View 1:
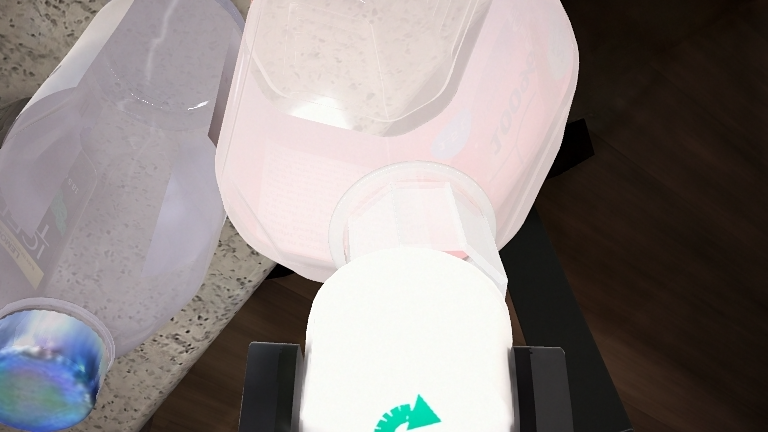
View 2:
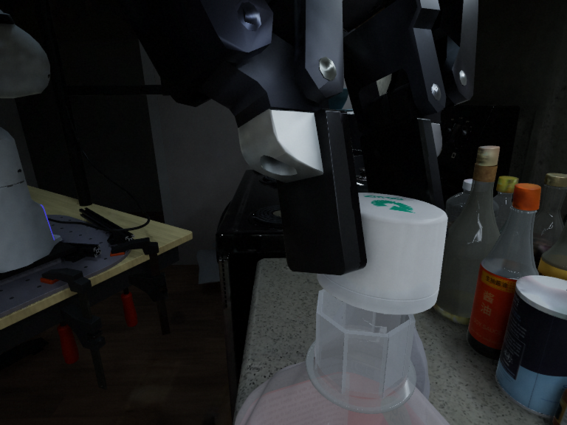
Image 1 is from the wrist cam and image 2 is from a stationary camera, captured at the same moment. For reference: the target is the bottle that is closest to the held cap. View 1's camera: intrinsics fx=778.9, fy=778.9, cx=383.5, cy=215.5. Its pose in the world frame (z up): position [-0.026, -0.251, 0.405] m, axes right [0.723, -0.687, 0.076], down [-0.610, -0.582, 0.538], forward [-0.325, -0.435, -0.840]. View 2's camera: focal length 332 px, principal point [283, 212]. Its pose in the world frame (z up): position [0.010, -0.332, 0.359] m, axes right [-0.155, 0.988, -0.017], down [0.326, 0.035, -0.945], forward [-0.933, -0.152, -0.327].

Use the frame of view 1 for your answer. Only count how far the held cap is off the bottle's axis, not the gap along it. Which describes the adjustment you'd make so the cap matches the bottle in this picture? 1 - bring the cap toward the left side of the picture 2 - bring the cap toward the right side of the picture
2
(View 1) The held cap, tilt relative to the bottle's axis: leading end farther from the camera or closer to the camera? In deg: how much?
1° farther
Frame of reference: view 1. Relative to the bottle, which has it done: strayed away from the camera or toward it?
toward
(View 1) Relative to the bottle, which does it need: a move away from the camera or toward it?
away
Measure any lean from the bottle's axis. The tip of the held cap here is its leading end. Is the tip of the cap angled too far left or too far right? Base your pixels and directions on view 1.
Too far right
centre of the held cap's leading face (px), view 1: [409, 329]
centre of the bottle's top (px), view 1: [428, 306]
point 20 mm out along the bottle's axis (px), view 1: [445, 392]
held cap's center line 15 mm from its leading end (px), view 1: [408, 397]
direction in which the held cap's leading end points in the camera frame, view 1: [0.03, -0.54, 0.84]
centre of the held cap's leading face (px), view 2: [374, 283]
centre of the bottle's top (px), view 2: [363, 304]
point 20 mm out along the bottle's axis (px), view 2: [368, 240]
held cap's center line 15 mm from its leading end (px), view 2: [381, 233]
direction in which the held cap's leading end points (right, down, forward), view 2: [-0.07, 0.96, 0.27]
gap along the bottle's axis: 0.006 m
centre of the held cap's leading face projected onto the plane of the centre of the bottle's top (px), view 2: [372, 300]
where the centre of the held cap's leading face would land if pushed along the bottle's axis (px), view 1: [405, 307]
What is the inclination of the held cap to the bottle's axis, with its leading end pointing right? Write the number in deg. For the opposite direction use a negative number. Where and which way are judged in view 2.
-4
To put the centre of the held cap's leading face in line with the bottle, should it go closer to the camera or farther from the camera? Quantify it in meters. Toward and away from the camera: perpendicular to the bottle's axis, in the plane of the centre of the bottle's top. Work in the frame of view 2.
0.003 m closer
